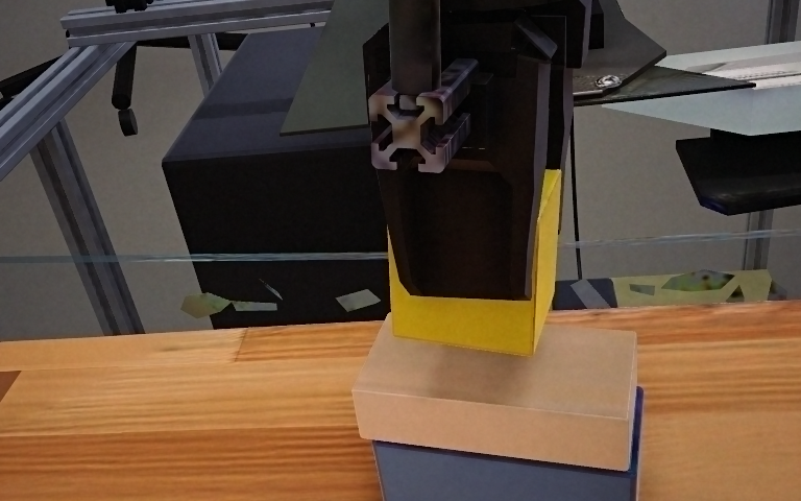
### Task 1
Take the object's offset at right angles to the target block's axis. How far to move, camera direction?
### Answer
3.3 mm away from the camera.
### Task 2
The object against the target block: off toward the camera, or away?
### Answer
toward the camera
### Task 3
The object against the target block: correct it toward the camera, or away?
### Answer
away
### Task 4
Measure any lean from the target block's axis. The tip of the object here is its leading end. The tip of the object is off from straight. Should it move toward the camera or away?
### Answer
away
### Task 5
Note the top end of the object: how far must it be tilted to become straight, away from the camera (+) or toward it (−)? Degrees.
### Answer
-8.0°
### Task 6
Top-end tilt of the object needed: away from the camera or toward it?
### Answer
The top end needs tilting 8.0° toward the camera.
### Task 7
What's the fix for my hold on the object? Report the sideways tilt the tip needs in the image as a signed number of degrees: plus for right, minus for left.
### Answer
5.7°
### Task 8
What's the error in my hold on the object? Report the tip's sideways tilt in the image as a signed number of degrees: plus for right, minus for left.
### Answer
-5.7°
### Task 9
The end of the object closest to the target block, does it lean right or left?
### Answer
It leans left.
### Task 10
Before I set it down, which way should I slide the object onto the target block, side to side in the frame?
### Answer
Right
